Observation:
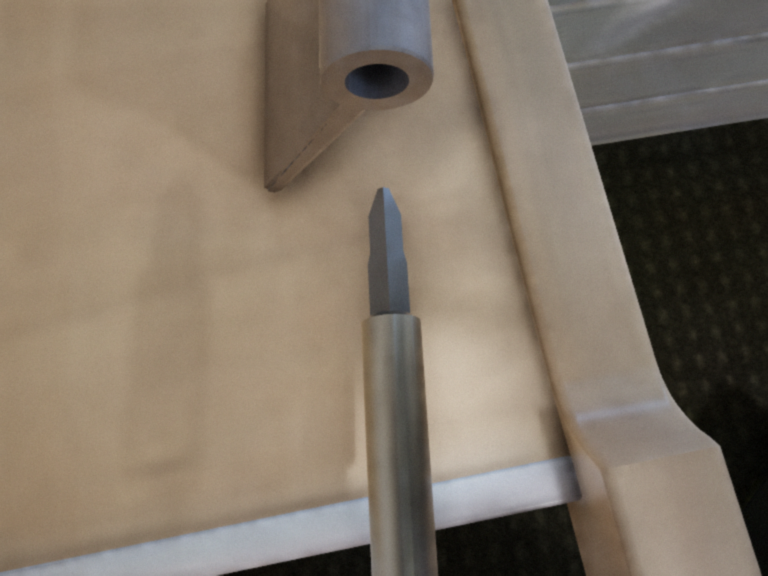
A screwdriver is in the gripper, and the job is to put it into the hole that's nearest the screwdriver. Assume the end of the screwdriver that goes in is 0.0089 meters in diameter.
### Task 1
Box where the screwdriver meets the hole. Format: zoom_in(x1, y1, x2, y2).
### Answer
zoom_in(140, 0, 610, 470)
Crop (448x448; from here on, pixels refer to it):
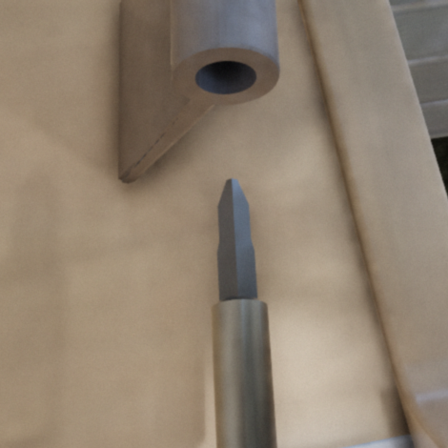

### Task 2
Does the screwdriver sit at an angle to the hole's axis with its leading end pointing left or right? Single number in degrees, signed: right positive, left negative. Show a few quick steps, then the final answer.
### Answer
Leading end at (231, 181)
30 mm back along its center line: (241, 360)
If it were straight, that would be at (239, 361)
The difference has a component of 2.7 px right
At about 6.57 px/mm, that's 2.7 / 6.57 = 0.4 mm
Its rear end leans asin(0.4 / 30) = 1° that way, so its leading end points left
So: -1

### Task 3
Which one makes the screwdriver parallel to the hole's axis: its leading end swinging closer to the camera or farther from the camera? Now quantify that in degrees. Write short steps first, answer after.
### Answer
Leading end at (231, 181)
30 mm back along its center line: (241, 360)
If it were straight, that would be at (239, 361)
The difference has a component of 1.0 px closer to the camera
At about 1.23 px/mm, that's 1.0 / 1.23 = 0.8 mm
Its rear end leans asin(0.8 / 30) = 2° that way, so its leading end points farther from the camera
So: 2° closer

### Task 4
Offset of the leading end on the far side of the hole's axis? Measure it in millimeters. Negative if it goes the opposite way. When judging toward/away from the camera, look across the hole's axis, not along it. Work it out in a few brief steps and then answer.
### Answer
Leading end at (231, 181), hole at (225, 78)
Gap along the axis ≈ 14.4 mm
Pushed straight in, it lands at (228, 102)
Its miss has a component of 24.8 px farther from the camera
Scale that way ≈ 3.17 px/mm
Offset = 24.8 / 3.17 = 7.8 mm
So: +7.8

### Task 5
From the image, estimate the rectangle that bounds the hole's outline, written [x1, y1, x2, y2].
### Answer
[195, 61, 256, 94]

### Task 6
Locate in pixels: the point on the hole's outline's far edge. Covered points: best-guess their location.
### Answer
(226, 94)

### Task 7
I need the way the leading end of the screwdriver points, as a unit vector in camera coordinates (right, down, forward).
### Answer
[-0.05, -0.95, 0.32]

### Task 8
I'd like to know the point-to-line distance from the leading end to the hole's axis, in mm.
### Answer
7.8
